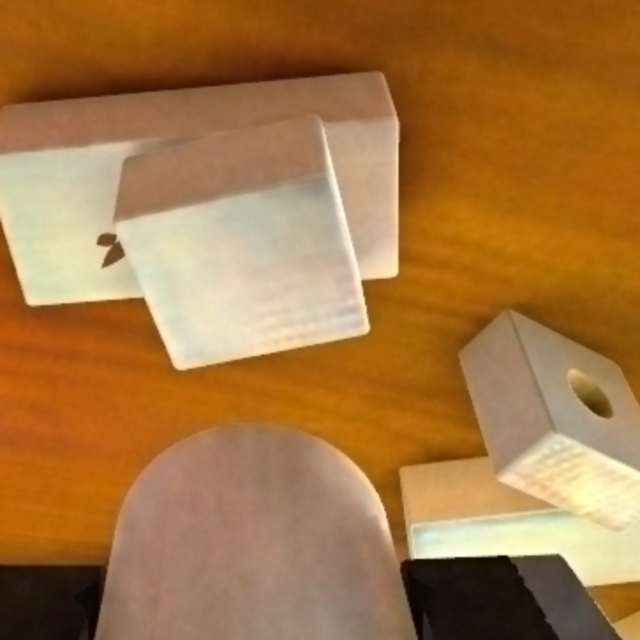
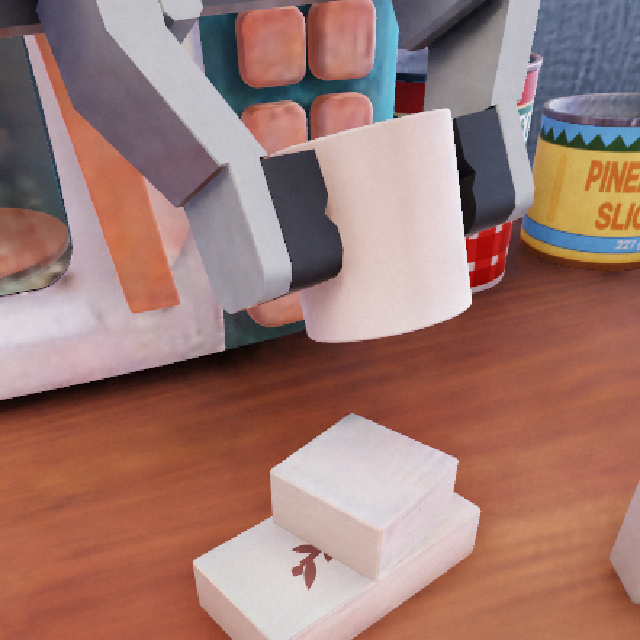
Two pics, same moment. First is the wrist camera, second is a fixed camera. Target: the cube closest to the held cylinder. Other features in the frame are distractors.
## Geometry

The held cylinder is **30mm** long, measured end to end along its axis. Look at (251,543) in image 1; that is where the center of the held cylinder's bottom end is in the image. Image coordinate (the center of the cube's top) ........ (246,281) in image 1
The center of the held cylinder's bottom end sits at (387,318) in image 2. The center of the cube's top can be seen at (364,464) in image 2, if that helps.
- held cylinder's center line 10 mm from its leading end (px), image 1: (254,615)
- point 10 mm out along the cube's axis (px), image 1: (248,334)
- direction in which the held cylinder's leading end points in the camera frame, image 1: [0.01, -0.23, 0.97]
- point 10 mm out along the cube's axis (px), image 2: (366,425)
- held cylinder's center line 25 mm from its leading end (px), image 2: (363,165)
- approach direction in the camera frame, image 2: [0.03, 0.76, 0.65]
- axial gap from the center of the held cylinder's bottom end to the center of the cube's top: 36 mm
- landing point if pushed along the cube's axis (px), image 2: (377,475)
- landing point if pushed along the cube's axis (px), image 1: (244,306)
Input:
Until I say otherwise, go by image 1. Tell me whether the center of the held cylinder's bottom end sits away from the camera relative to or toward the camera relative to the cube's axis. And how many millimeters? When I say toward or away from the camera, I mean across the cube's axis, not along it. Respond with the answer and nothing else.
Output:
away, 5 mm
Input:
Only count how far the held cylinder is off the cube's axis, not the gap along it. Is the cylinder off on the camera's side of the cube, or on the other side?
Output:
the other side
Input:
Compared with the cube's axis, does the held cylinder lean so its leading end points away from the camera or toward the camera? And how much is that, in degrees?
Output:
away, 19°
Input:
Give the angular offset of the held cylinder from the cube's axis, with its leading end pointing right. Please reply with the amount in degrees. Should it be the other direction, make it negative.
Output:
0
